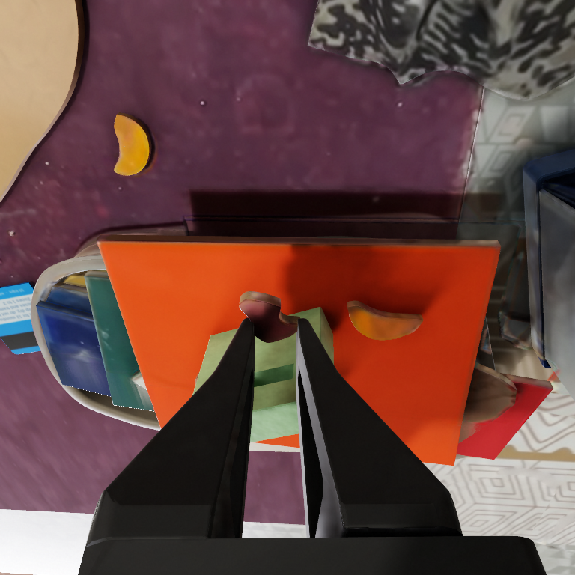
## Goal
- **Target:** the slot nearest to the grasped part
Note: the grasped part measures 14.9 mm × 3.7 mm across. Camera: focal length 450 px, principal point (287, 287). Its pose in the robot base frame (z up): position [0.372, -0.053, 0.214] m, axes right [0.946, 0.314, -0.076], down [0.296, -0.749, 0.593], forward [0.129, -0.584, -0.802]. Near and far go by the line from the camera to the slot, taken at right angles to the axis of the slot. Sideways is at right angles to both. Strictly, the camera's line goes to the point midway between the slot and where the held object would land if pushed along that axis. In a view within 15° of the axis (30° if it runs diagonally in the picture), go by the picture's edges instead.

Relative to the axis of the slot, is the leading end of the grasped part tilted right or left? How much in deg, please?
Right, 11 degrees
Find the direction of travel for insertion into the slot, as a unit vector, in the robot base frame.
[0.64, -0.77, 0.00]
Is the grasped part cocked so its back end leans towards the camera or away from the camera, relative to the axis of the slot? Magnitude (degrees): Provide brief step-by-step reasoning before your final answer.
If it were straight, the grasped part would be seen about 53° from end-on
It's seen about 47° from end-on
Its back end leans 53 - 47 = 6° towards the camera, so its leading end points away from the camera
Answer: Towards, 6 degrees
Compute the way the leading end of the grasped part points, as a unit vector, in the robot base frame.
[0.72, -0.67, -0.18]
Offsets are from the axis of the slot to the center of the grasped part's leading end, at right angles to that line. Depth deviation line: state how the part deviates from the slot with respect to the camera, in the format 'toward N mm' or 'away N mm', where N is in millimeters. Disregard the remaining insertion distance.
toward 10.2 mm
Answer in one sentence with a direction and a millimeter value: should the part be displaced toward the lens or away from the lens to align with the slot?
It should be displaced 10.2 mm away from the lens.
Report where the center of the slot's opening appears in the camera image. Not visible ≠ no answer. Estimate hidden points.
(269, 376)
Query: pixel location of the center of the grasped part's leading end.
(284, 334)
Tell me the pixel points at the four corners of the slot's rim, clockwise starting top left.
(248, 374), (294, 363), (293, 378), (245, 389)
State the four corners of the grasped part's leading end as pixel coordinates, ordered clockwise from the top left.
(268, 336), (300, 324), (300, 333), (267, 345)
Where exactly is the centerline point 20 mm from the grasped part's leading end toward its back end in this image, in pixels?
(250, 298)
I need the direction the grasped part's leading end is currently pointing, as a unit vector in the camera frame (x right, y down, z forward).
[0.49, 0.61, 0.63]
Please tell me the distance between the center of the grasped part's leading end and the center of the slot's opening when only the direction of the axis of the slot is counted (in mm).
20.8 mm
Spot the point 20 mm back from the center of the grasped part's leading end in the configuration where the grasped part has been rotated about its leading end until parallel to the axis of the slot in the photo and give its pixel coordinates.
(259, 287)
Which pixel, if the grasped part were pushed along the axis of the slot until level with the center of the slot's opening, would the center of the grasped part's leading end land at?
(306, 377)
